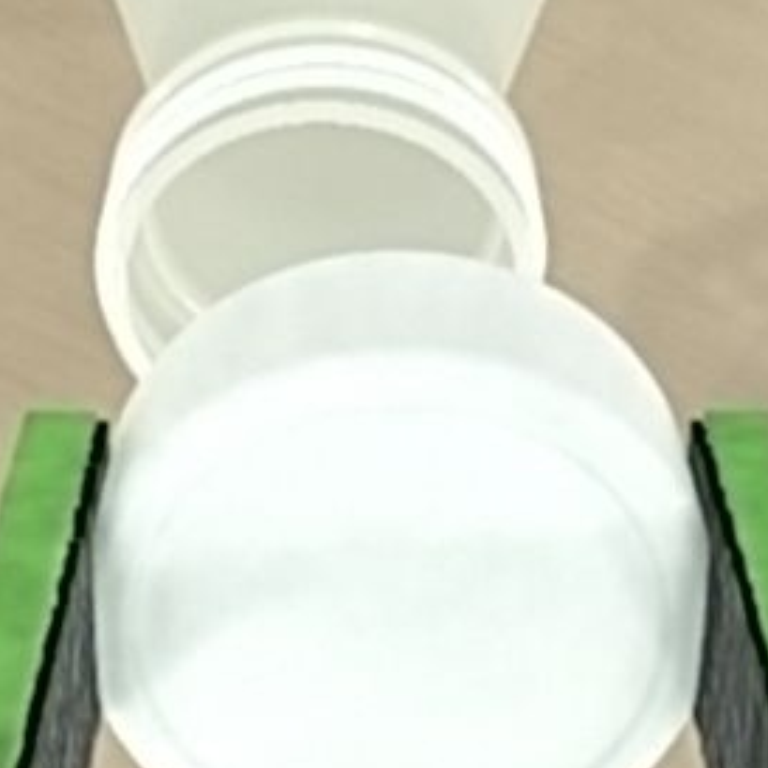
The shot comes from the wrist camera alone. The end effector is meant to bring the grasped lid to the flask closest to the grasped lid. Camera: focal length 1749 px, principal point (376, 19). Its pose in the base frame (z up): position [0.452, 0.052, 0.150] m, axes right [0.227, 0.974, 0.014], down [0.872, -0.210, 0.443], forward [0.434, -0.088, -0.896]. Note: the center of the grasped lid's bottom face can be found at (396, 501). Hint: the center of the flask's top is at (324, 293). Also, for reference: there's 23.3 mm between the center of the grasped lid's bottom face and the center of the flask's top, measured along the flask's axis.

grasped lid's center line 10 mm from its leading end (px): (397, 570)
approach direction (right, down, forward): [-0.01, -0.44, 0.90]
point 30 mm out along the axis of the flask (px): (320, 490)
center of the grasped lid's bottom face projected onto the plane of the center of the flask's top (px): (390, 350)

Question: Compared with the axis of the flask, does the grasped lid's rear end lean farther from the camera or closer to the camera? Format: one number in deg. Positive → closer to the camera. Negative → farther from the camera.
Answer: 5

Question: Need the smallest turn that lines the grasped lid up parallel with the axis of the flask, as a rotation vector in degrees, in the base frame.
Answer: [1, 5, 0]

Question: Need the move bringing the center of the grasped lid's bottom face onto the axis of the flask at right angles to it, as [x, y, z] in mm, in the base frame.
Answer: [-8.7, -5.1, 0.0]

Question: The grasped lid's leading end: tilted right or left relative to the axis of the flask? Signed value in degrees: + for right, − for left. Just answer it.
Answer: 1

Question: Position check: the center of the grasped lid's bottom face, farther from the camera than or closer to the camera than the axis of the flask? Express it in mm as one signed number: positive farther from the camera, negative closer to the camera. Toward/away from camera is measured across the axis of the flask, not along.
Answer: 7

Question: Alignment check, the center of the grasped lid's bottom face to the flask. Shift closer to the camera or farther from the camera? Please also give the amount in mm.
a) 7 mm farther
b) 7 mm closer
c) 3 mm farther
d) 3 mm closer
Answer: b

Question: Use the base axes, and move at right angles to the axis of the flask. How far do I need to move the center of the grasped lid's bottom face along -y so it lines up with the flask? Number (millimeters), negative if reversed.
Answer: 5

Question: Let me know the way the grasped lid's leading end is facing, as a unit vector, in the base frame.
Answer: [0.09, -0.01, -1.00]

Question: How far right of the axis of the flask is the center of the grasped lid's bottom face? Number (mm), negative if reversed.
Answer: 7

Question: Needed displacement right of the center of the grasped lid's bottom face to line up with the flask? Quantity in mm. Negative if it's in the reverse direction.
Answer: -7

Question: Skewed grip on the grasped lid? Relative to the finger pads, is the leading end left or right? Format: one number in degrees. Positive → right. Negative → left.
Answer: 0
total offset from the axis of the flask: 10 mm
